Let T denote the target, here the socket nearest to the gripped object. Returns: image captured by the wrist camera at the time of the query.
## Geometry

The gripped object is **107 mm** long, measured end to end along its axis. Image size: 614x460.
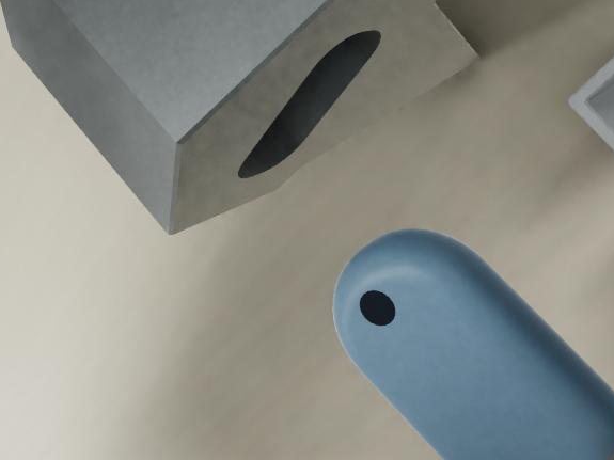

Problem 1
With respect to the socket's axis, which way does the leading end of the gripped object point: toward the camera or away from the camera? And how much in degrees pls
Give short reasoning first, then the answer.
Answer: If it were straight, the gripped object would be seen about 84° from end-on
It's seen about 89° from end-on
Its back end leans 89 - 84 = 5° away from the camera, so its leading end points toward the camera
So: Toward, 5 deg
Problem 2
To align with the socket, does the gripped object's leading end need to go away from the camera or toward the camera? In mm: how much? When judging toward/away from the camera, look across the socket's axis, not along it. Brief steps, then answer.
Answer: Leading end at (357, 251), socket at (307, 108)
Gap along the axis ≈ 24.5 mm
Pushed straight in, it lands at (267, 150)
Its miss has a component of 3.4 px away from the camera
Scale that way ≈ 1.59 px/mm
Offset = 3.4 / 1.59 = 2.1 mm
So: Toward, 2.1 mm
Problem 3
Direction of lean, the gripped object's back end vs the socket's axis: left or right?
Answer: Right
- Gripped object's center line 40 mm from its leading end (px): (523, 425)
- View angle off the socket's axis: 73 deg
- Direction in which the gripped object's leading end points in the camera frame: [-0.68, -0.72, 0.12]
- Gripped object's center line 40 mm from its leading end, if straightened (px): (521, 434)
